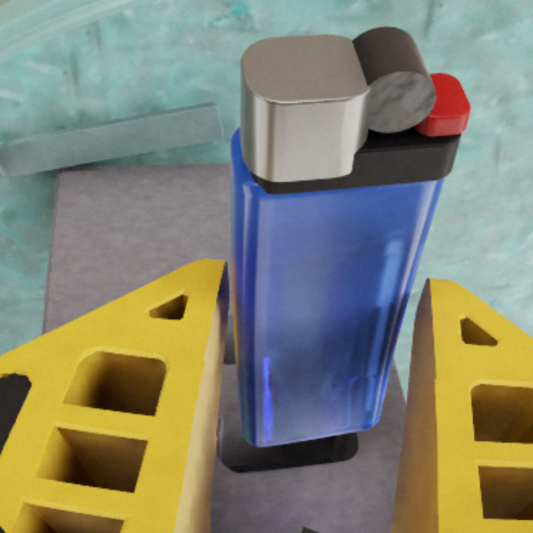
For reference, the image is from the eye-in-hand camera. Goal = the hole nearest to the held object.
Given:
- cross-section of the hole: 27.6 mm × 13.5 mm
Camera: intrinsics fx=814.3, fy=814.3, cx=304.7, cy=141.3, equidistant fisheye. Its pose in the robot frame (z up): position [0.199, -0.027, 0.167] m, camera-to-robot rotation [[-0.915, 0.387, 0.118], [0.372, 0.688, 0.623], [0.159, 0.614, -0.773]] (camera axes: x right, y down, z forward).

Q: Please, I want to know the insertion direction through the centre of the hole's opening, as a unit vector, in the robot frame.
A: [0.47, 0.88, 0.00]
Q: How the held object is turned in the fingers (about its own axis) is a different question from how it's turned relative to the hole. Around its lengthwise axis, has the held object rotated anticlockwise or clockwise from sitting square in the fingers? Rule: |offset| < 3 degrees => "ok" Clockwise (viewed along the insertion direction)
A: anticlockwise
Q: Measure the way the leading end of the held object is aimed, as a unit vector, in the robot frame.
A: [0.41, 0.90, -0.12]
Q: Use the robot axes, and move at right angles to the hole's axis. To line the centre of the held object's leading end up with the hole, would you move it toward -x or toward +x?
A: +x
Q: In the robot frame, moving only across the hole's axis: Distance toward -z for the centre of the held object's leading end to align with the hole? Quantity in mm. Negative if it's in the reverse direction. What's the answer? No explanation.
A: 4.1
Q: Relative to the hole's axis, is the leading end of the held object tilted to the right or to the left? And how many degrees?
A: 1 degree right
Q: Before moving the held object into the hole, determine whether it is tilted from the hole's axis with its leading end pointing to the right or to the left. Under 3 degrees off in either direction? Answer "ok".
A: ok
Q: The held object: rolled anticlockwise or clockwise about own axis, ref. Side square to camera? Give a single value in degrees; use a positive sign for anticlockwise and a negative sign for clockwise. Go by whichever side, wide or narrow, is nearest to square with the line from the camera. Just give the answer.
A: 18
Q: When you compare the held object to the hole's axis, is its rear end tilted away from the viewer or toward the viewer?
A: toward
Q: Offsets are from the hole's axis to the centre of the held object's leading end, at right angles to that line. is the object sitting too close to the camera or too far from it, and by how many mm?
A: too close to the camera, 3.3 mm
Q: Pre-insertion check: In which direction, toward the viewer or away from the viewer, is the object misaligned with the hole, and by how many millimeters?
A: Toward the viewer, 3.3 mm
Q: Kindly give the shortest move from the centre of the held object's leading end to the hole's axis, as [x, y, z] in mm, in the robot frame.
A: [1.8, -1.0, -4.1]
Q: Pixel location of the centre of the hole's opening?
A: [287, 439]
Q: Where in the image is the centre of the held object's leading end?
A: [309, 414]
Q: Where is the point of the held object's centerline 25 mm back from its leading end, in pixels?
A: [320, 342]
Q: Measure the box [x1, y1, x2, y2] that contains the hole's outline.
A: [215, 407, 358, 472]
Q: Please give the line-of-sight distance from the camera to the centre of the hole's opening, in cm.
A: 16.1 cm
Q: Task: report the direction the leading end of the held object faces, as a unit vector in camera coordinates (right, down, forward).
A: [-0.06, 0.71, 0.70]
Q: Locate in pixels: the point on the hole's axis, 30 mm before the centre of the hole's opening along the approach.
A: [302, 346]
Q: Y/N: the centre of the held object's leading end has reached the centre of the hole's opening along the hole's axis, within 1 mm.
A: no
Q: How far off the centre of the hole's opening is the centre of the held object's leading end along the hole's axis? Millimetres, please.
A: 15.1 mm
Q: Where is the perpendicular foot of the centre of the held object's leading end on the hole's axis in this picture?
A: [294, 396]
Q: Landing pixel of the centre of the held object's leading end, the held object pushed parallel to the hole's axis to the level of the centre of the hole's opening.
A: [301, 456]
